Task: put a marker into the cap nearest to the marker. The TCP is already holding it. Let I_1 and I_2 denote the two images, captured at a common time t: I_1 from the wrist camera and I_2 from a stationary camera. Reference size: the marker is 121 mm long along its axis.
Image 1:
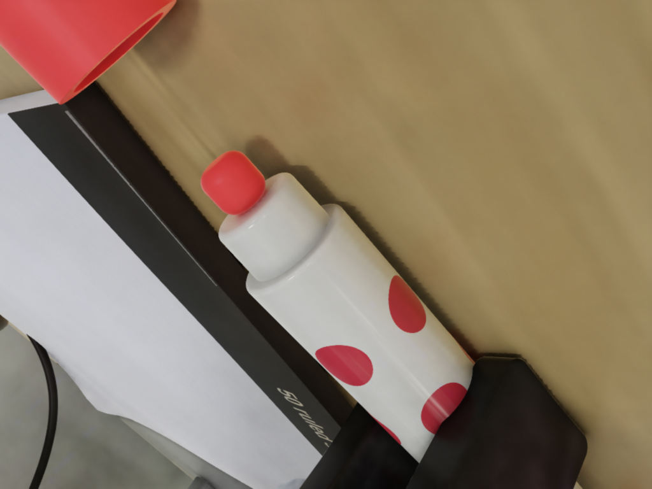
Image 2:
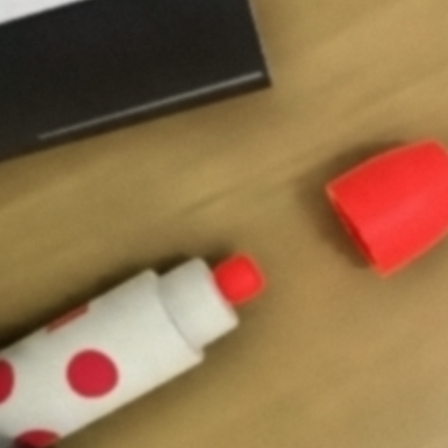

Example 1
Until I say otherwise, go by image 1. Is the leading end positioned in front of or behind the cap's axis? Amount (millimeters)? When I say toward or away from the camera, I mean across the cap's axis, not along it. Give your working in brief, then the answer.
Image 1: leading end at (214, 162), cap at (118, 52)
Image 2: leading end at (256, 268), cap at (354, 231)
Let g be the gap along the axis, d the offset away from image 1's camera, and s the offset to the right in image 1
s ≈ -0.5 mm
In image 1 it looks 16.7 mm out along the axis: 1.0 g + 0.07 d = 16.7
In image 2 it looks -2.9 mm across the axis (down is positive): -0.85 d + 0.52 s = -2.9
Solving: g = 16.5 mm, d = 3.1 mm
Answer: behind, 3.1 mm

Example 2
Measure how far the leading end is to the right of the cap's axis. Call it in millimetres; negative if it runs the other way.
-0.5
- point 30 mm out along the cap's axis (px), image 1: (292, 240)
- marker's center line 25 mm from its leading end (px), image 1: (337, 295)
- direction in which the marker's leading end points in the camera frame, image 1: [-0.62, -0.70, -0.35]
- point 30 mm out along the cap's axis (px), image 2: (193, 326)
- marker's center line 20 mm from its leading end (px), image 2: (150, 329)
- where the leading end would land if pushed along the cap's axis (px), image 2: (344, 216)
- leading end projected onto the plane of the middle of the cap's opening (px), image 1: (116, 57)
